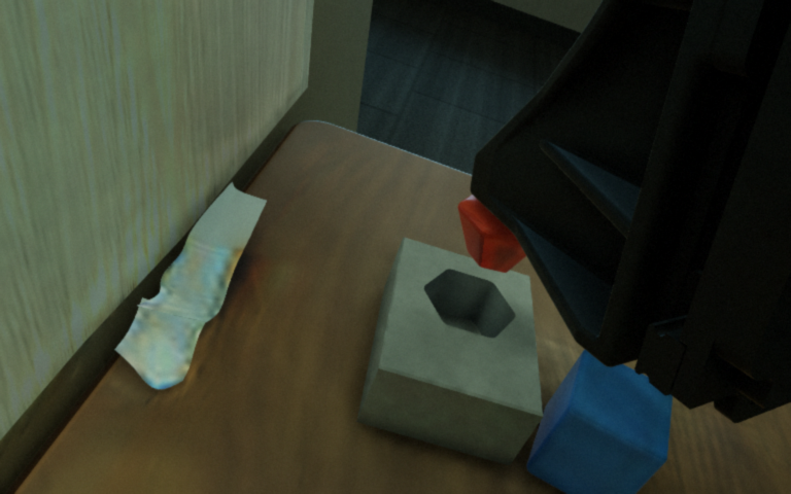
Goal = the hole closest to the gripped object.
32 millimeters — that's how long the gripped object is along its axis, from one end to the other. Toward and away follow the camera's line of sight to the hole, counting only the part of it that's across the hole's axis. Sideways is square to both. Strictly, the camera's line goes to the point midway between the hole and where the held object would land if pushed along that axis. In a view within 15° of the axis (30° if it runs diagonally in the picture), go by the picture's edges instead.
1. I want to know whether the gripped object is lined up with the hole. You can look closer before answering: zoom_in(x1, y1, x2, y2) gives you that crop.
zoom_in(370, 190, 590, 410)
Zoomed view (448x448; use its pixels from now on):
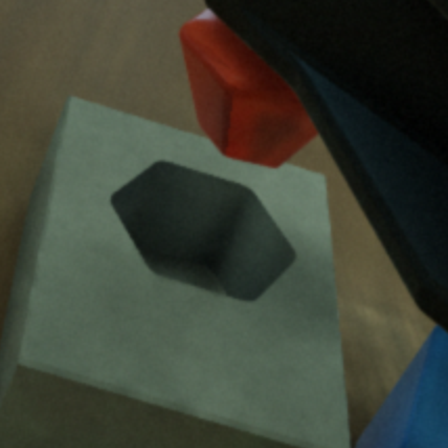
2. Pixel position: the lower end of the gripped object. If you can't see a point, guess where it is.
(248, 137)
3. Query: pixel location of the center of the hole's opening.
(203, 227)
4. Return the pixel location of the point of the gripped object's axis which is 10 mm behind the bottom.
(268, 81)
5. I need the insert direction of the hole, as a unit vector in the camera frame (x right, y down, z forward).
[-0.28, 0.76, 0.58]
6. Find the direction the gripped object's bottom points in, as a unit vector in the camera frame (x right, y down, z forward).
[-0.21, 0.80, 0.56]
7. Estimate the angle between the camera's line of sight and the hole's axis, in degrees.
52.6°
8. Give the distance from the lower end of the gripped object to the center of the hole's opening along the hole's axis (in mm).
20.5 mm
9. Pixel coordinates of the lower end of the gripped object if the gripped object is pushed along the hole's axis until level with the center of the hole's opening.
(200, 236)
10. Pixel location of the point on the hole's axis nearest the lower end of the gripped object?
(252, 129)
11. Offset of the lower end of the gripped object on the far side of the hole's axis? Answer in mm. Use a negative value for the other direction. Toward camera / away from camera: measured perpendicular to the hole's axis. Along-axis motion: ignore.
-2.5
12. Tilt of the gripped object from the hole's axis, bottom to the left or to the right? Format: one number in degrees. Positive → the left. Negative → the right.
-5.0
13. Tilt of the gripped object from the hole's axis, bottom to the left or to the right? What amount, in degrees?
right, 5.0°
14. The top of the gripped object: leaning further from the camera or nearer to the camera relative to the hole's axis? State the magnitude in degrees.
further, 0.7°
